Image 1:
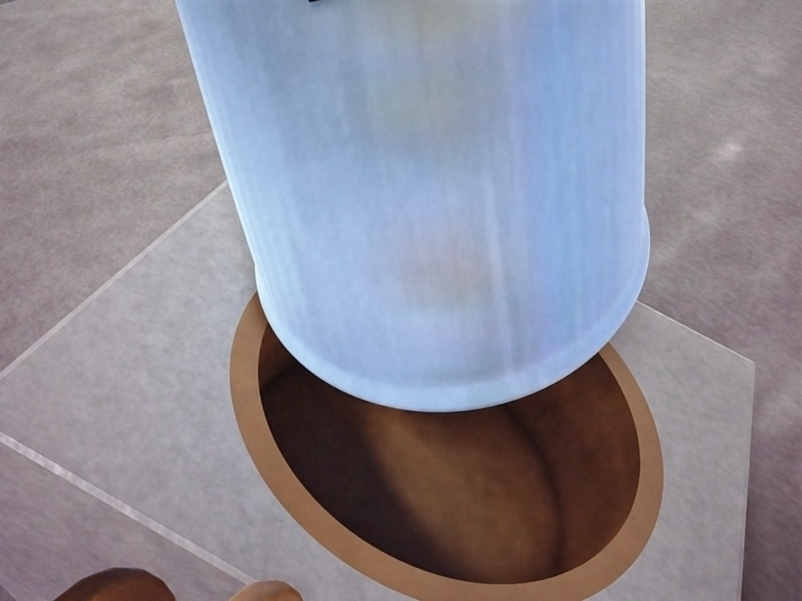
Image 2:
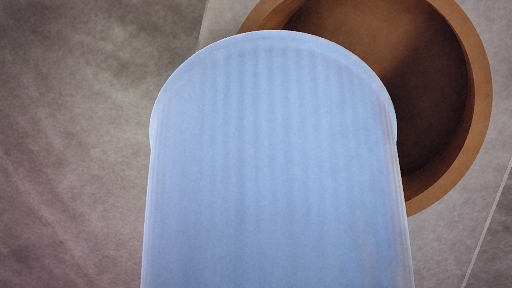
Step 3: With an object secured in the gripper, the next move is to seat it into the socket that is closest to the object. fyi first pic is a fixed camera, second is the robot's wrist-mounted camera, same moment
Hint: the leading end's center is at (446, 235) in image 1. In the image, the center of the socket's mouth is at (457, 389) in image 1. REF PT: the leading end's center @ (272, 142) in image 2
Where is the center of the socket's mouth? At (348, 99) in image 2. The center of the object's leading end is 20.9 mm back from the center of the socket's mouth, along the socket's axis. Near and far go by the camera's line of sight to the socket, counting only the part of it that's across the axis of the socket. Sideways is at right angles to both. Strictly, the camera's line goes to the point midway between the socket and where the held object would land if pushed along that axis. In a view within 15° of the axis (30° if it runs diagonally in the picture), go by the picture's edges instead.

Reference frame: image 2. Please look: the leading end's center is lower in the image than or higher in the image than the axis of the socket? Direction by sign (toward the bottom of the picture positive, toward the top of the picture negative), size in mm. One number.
13
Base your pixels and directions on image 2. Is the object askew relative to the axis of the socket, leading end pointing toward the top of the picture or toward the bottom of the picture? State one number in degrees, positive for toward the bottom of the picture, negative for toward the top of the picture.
-23.2
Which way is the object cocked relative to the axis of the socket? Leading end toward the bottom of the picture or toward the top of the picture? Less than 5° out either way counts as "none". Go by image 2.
up
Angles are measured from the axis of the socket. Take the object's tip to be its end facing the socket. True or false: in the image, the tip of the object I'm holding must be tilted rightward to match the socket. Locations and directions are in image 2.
True
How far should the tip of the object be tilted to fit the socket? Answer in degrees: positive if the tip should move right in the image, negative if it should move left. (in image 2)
+15.1°
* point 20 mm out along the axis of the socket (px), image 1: (493, 329)
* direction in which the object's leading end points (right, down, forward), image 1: [0.14, 0.55, 0.83]
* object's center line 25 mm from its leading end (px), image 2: (273, 190)
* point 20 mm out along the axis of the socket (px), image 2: (339, 108)
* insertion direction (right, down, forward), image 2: [0.29, -0.21, 0.93]
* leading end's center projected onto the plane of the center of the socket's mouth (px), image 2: (287, 131)
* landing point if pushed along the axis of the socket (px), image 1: (415, 300)
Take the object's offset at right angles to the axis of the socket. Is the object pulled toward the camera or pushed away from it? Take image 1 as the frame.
pushed
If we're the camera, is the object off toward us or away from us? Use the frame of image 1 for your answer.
away from us
